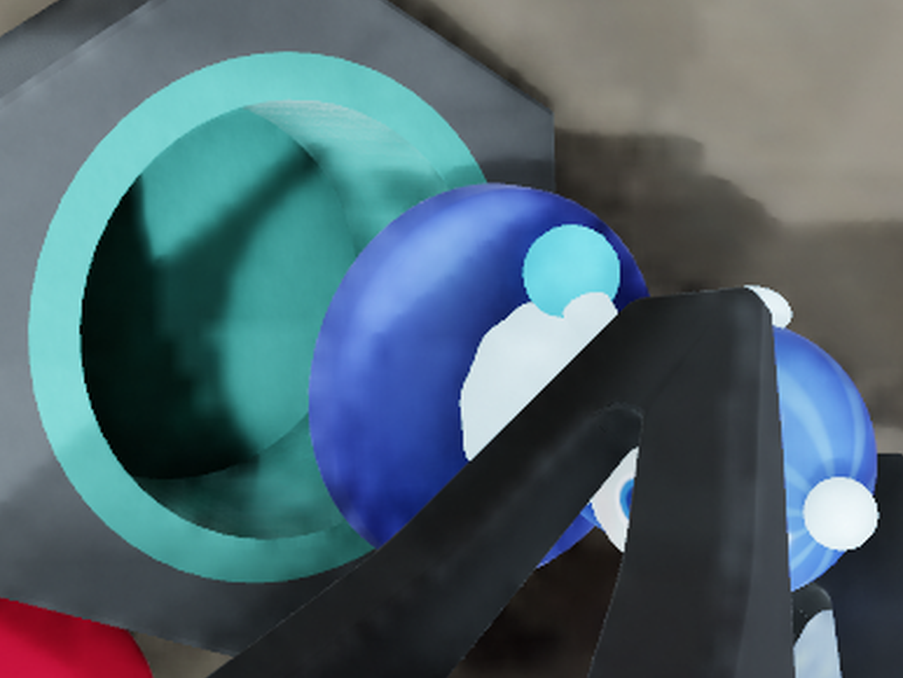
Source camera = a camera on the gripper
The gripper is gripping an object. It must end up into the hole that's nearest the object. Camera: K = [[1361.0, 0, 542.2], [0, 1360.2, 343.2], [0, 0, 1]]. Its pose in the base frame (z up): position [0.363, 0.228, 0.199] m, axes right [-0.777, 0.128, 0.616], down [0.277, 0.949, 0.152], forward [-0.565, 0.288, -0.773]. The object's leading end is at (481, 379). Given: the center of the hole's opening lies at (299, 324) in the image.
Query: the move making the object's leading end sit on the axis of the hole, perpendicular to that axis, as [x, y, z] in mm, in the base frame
[20.1, -12.1, 0.0]
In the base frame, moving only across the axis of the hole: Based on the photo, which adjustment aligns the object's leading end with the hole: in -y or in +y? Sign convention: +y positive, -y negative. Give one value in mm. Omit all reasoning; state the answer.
-12.1
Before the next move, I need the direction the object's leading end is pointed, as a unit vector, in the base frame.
[0.00, -0.01, -1.00]
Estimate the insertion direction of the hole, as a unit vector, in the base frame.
[0.00, 0.00, -1.00]
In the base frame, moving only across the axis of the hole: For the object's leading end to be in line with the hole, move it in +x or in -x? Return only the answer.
+x
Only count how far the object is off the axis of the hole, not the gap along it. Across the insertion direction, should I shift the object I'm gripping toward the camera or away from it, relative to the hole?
I should shift it toward the camera.
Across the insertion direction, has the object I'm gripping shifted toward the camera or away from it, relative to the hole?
It has shifted away from the camera.
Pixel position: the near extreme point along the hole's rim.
(90, 262)
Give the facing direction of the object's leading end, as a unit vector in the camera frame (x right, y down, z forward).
[-0.61, -0.16, 0.77]
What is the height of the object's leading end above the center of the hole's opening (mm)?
2.3 mm
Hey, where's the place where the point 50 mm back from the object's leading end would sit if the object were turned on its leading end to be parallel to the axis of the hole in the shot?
(815, 478)
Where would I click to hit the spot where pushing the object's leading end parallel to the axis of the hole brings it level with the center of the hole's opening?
(469, 376)
